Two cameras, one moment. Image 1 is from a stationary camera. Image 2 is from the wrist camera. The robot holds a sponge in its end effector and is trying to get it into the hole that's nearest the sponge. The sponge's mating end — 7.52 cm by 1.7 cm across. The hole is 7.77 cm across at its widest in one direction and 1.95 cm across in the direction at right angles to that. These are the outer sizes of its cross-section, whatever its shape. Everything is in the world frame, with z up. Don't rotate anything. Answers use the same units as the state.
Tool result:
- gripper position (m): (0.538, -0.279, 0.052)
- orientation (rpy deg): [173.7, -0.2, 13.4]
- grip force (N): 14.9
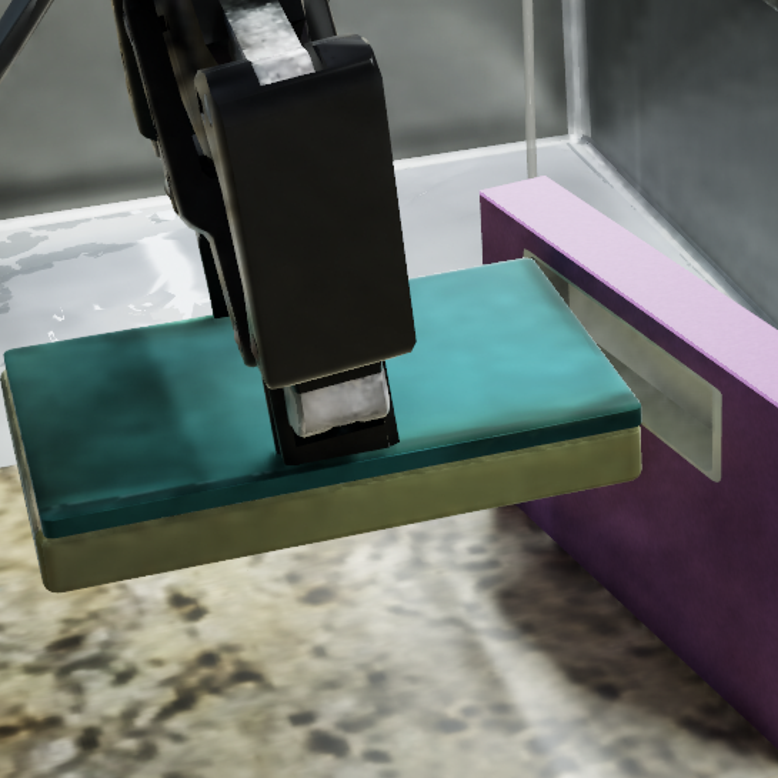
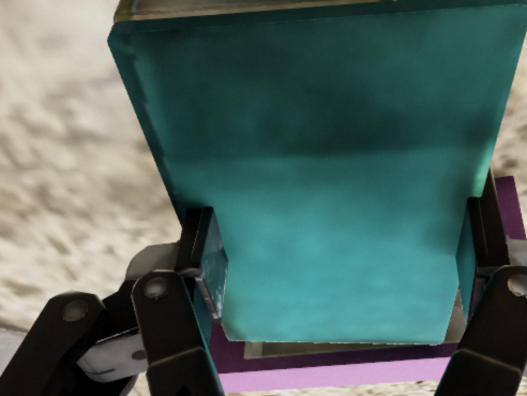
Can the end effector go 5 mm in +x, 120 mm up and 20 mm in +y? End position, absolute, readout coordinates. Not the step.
(0.543, -0.259, 0.172)
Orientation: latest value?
[173.7, -0.2, 13.4]
